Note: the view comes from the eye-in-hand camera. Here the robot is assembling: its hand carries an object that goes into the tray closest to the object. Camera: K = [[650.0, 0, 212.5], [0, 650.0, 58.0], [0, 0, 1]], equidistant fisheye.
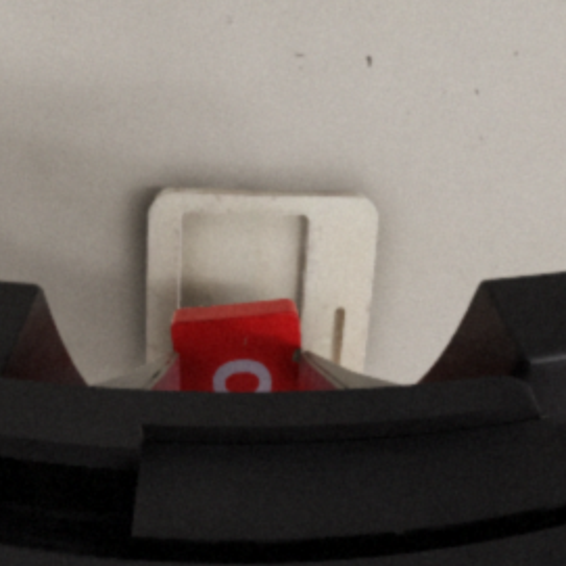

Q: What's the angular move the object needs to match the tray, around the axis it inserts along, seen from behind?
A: 8 degrees clockwise
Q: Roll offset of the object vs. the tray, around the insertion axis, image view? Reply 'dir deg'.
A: ccw 8
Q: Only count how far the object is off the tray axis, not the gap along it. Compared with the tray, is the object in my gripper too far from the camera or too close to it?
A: It's too far from the camera.
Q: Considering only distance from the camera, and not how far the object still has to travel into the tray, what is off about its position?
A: It is too far from the camera
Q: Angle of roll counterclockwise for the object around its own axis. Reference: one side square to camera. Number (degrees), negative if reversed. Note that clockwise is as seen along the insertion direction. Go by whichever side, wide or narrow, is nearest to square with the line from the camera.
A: 4
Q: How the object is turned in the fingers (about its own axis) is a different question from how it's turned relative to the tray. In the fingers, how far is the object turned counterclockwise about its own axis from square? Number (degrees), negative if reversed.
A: 6
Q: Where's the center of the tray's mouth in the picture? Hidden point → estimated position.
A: [240, 332]
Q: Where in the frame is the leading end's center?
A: [239, 357]
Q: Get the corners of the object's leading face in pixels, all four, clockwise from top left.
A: [172, 308], [295, 296], [303, 401], [187, 412]
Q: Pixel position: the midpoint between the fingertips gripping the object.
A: [235, 364]
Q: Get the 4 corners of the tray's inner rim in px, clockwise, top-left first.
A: [180, 210], [310, 214], [292, 435], [175, 432]
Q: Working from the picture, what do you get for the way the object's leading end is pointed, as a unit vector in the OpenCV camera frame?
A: [0.03, -0.01, 1.00]
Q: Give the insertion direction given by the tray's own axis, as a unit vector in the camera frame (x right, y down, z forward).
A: [0.02, -0.01, 1.00]
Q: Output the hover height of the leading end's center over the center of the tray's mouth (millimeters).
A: 10 mm
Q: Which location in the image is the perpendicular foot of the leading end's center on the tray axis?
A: [240, 348]
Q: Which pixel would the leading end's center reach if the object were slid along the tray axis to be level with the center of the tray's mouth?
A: [239, 341]
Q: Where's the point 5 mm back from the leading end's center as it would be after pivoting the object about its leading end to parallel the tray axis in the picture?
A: [240, 366]
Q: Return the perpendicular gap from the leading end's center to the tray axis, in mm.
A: 3 mm
